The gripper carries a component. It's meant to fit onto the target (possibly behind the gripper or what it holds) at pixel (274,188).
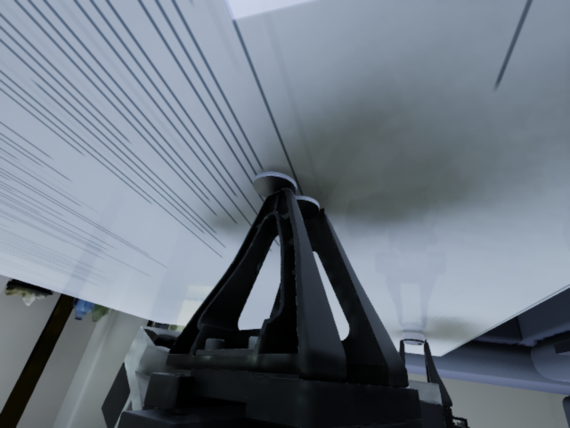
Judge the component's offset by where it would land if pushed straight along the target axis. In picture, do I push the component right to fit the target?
No

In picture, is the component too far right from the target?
Yes

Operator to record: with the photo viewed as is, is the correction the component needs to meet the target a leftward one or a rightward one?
Leftward

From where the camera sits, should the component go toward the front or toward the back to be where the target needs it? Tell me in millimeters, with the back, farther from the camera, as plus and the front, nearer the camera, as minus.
-9 mm

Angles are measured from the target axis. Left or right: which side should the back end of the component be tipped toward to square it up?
Left
